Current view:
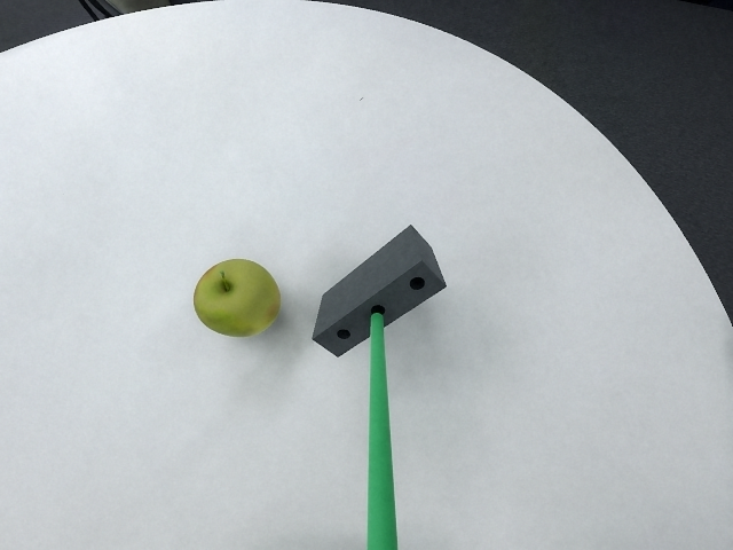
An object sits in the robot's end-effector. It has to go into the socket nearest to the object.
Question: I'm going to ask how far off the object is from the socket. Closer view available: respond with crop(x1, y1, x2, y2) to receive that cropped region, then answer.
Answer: crop(310, 260, 430, 380)
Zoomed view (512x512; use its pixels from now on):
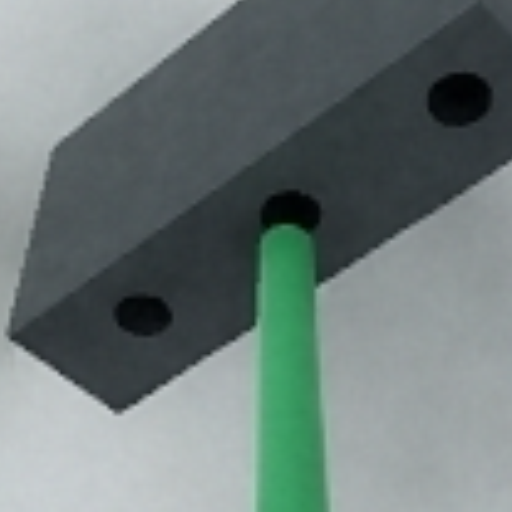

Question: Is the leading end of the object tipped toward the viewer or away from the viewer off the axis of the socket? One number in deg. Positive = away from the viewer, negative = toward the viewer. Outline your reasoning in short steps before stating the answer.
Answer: If it were straight, the object would be seen about 42° from end-on
It's seen about 30° from end-on
Its rear end leans 42 - 30 = 12° toward the viewer, so its leading end points away from the viewer
So: 12

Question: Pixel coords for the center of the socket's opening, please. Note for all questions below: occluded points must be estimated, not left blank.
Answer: (290, 214)

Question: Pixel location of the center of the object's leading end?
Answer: (286, 247)

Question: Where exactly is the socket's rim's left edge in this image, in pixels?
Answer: (259, 215)

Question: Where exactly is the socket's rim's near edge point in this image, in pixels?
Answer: (290, 190)

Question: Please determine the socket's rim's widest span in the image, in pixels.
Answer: 62 px

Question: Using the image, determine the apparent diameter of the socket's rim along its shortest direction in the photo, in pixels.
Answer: 47 px

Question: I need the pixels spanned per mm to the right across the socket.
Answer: 6.6

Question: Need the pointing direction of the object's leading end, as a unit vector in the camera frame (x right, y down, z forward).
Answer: [0.02, -0.36, 0.93]

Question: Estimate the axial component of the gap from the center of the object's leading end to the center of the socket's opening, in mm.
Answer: 6.5 mm

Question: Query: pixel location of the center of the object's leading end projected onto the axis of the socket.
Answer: (291, 243)

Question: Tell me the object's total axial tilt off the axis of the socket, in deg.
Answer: 12°
